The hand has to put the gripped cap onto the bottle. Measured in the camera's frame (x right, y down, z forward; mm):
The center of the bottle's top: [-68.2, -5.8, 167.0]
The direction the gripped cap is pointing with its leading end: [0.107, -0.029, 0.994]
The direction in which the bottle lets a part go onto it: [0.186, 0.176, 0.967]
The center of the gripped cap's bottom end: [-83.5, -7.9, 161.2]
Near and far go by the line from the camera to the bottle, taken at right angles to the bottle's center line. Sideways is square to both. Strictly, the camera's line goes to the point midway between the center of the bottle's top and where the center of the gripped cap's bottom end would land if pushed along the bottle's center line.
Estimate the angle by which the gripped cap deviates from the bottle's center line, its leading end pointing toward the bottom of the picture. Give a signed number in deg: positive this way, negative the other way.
-10
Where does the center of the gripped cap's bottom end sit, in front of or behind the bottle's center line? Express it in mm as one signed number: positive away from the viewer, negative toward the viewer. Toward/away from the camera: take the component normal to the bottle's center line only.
13.5
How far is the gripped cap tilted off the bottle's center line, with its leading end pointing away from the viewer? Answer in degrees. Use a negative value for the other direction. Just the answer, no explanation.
8
